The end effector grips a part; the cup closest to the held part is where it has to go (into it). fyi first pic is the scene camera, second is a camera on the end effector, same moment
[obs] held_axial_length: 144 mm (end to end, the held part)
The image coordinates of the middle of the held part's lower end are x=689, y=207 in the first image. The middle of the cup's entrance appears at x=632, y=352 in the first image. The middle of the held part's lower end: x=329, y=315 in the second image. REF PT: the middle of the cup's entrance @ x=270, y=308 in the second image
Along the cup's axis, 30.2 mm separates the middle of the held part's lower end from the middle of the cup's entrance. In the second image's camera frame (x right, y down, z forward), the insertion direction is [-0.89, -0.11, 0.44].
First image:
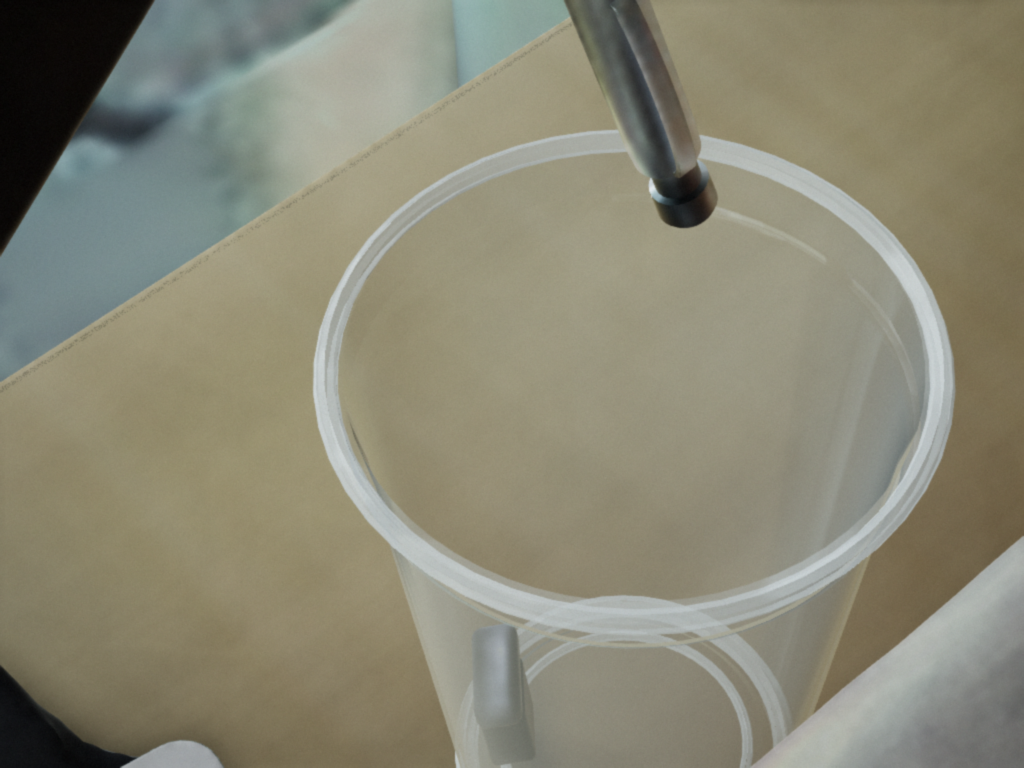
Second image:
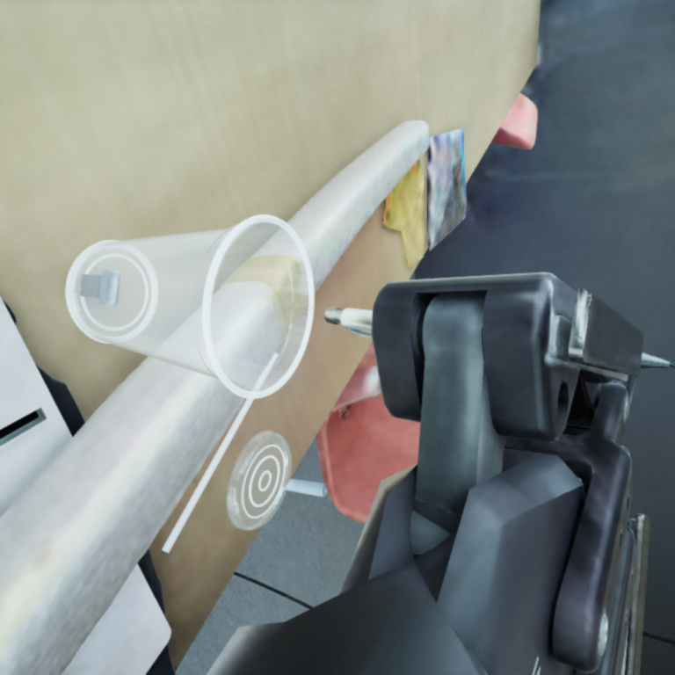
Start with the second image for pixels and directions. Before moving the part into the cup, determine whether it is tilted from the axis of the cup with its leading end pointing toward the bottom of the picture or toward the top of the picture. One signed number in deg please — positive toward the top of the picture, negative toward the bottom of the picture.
+1.4
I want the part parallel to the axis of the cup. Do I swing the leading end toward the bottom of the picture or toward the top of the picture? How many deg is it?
Down, 1.4 degrees
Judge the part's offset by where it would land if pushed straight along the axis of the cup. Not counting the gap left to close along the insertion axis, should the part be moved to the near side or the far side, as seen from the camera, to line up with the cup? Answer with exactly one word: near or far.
near
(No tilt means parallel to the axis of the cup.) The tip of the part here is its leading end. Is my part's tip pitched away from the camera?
Yes.
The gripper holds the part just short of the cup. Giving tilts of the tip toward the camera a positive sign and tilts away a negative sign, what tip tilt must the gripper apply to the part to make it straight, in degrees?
+16.3°
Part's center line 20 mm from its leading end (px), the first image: x=650, y=110
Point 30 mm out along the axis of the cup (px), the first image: x=634, y=212
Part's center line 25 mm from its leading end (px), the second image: x=368, y=320
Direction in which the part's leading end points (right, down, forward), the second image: [-0.73, -0.13, 0.67]
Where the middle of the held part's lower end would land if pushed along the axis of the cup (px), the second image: x=278, y=309
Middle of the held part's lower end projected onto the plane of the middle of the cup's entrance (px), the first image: x=682, y=348
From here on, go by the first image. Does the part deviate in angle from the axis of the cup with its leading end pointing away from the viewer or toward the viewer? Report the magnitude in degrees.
Away, 3.8 degrees
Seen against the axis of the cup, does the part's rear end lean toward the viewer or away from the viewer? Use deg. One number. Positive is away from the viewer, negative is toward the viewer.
-3.8
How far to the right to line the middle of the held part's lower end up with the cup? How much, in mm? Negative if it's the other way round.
-7.3
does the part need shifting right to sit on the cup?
no
